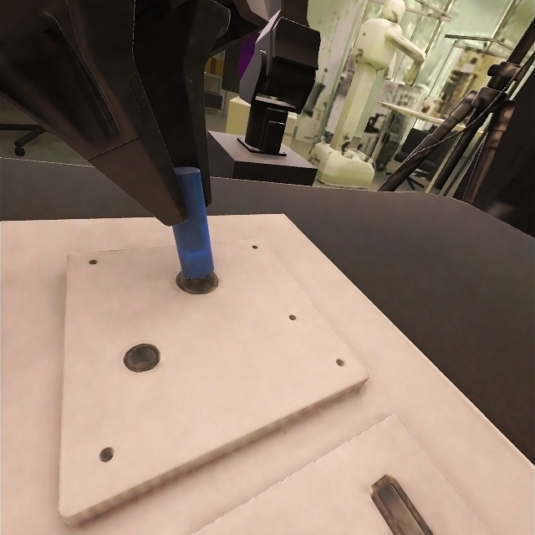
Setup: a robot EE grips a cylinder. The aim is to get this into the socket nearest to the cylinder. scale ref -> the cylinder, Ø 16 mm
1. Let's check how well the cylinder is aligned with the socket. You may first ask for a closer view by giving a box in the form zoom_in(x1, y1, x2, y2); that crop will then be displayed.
zoom_in(100, 130, 310, 340)
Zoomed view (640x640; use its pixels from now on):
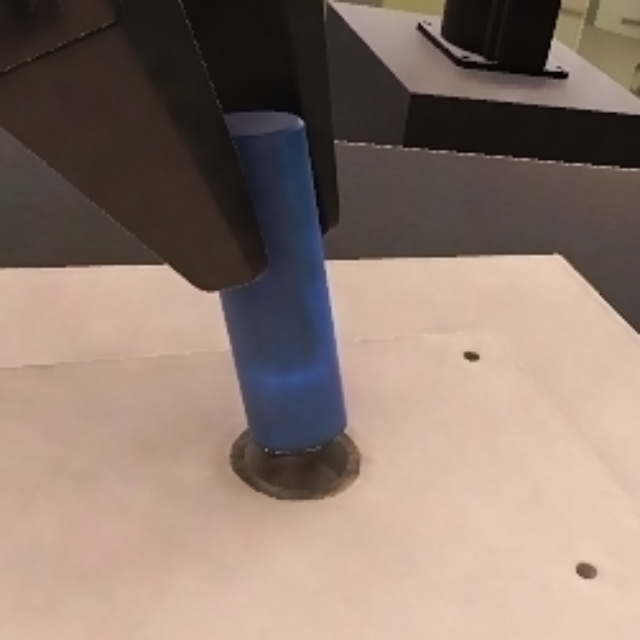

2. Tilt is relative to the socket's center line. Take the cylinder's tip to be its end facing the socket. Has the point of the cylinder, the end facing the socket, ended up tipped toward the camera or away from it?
Toward the camera

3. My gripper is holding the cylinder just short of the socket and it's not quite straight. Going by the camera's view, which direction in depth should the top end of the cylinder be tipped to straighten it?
Toward the camera
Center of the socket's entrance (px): x=297, y=455
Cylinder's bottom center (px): x=299, y=428
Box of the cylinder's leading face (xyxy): [250, 404, 348, 455]
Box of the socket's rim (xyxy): [245, 424, 348, 490]
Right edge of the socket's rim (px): x=348, y=460
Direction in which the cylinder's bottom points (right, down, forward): [0.02, 0.85, 0.53]
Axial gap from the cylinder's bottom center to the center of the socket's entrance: 0.006 m
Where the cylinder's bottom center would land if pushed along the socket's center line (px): x=297, y=455
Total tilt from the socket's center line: 15 deg
